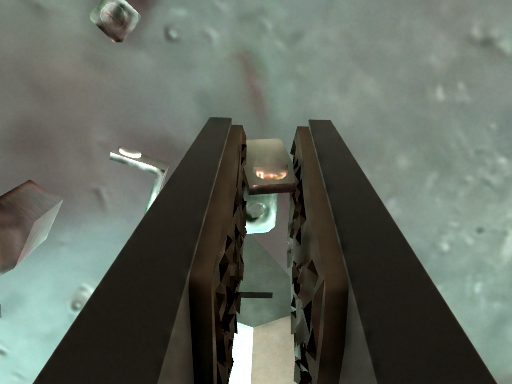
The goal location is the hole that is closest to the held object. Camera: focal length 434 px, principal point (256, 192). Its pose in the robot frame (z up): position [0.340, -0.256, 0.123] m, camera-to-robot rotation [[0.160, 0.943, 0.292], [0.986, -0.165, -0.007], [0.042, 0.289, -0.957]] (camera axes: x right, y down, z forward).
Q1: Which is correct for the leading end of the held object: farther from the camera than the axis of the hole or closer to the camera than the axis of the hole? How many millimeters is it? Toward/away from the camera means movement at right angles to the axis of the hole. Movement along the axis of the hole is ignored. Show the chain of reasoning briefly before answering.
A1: Leading end at (253, 230), hole at (251, 294)
Gap along the axis ≈ 13.9 mm
Pushed straight in, it lands at (250, 287)
Its miss has a component of 7.6 px farther from the camera
Scale that way ≈ 2.27 px/mm
Offset = 7.6 / 2.27 = 3.3 mm
Final answer: Farther, 3.3 mm
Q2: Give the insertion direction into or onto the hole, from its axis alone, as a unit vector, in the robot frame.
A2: [0.98, -0.20, 0.00]
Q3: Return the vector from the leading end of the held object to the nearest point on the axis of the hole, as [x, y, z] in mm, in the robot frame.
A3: [0.0, 0.0, 3.4]
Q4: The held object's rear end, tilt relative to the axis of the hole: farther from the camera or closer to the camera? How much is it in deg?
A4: Closer, 20°
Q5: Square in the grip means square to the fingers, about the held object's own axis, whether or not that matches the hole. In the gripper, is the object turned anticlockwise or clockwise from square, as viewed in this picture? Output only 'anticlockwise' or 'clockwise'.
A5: anticlockwise
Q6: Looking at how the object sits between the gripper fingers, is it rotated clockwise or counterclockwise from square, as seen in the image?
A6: Counterclockwise
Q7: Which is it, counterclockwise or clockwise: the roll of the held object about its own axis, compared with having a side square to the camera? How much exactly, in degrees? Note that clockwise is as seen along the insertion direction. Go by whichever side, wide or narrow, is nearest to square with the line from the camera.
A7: Counterclockwise, 13°
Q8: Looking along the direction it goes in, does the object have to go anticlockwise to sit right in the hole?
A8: No
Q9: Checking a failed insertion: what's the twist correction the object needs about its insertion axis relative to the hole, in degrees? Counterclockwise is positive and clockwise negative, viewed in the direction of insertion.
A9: -9°
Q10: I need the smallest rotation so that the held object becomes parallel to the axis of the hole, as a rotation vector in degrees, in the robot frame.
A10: [-4, -19, 0]
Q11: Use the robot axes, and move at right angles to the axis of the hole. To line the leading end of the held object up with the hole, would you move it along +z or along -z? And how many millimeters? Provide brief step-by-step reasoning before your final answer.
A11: Move right ≈ 0.2 mm, along [0.20, 0.98, 0.05]
Move farther from the camera ≈ -3.4 mm, along [0.01, 0.05, -1.00]
z: 0.2 × 0.05 + -3.4 × -1.0 = 3.4 mm
Final answer: +z, 3.4 mm
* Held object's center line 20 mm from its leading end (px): (258, 151)
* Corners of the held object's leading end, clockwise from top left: (232, 229), (272, 225), (274, 231), (233, 234)
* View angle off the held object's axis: 49°
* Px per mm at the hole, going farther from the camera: 2.3
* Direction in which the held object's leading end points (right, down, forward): [-0.06, 0.80, 0.59]
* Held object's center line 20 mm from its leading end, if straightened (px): (257, 139)
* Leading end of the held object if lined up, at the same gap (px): (253, 236)
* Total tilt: 20°
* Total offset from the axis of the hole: 3.4 mm
